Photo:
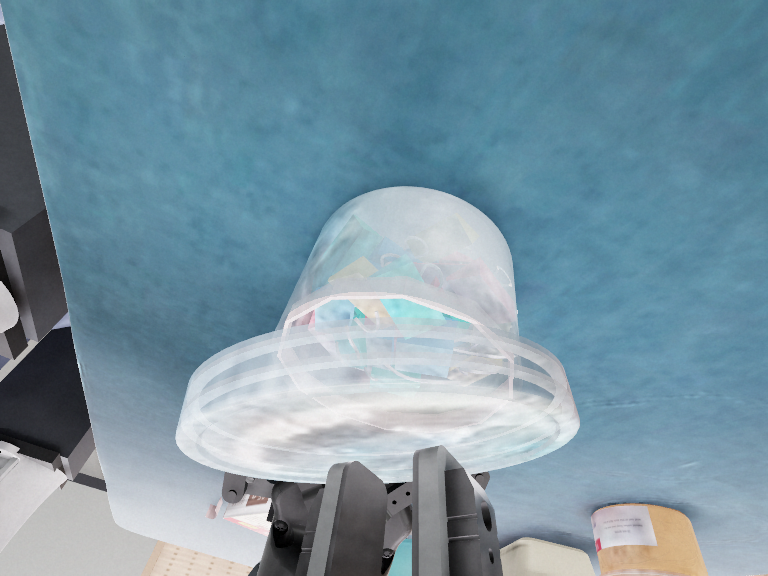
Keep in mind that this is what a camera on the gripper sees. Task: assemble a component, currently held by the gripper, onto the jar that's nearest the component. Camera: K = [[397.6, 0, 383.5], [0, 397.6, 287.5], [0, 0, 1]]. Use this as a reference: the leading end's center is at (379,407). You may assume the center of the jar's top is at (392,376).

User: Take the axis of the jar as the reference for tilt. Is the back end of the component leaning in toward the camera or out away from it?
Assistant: away
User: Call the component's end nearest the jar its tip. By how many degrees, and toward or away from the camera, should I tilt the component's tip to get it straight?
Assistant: 9 degrees, away from the camera.
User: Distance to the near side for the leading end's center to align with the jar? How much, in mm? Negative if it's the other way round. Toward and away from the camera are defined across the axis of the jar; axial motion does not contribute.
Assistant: -30
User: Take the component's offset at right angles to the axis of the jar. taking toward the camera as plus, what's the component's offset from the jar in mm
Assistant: +30 mm
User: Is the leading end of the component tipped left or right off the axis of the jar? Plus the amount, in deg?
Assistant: left, 13°
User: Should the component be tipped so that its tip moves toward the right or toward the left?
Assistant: Its tip should move toward the right.
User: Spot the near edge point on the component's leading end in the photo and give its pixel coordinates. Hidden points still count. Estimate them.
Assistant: (403,317)
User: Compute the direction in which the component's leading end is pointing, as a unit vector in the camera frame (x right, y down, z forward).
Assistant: [-0.04, -0.82, 0.57]
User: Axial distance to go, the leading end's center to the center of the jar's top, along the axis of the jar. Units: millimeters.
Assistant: 29 mm
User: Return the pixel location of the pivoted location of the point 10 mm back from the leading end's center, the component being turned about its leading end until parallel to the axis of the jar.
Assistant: (372,440)
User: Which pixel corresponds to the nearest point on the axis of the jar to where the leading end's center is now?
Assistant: (379,450)
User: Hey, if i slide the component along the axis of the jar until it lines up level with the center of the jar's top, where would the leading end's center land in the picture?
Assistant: (394,328)
